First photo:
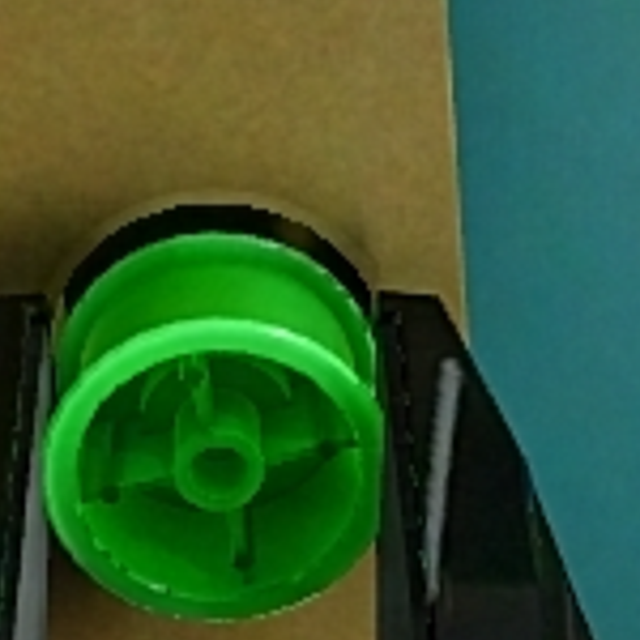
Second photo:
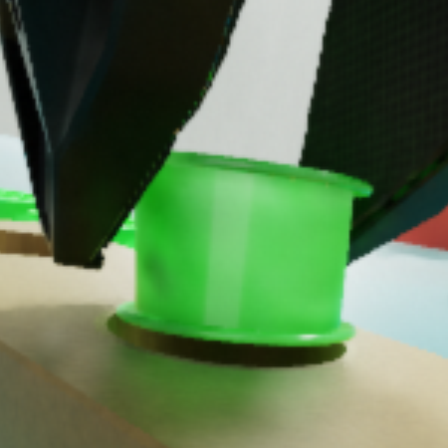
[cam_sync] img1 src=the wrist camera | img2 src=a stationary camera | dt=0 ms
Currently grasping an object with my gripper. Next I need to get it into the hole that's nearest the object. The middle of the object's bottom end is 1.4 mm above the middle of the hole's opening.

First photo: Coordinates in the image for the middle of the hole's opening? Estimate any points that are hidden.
[216, 348]
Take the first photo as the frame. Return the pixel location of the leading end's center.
[216, 377]
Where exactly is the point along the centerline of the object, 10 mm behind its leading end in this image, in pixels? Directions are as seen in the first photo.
[217, 438]
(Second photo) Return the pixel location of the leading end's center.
[240, 324]
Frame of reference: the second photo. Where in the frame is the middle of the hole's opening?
[230, 332]
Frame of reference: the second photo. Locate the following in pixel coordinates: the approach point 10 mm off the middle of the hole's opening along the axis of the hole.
[237, 242]
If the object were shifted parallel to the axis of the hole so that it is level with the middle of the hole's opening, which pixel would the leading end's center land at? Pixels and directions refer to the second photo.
[239, 336]
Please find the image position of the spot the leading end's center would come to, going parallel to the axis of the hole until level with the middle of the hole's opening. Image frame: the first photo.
[216, 367]
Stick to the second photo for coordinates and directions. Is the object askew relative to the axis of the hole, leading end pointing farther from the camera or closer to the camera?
Closer
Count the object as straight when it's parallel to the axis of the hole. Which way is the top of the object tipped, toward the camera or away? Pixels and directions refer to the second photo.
away
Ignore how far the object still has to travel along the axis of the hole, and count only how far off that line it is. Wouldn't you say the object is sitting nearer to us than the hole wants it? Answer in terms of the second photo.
Yes
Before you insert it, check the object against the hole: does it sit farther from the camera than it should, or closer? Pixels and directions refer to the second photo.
Closer
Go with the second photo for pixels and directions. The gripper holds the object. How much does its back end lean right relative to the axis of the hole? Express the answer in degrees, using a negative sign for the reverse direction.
-2
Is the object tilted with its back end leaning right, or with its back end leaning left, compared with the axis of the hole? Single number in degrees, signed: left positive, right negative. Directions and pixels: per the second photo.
2
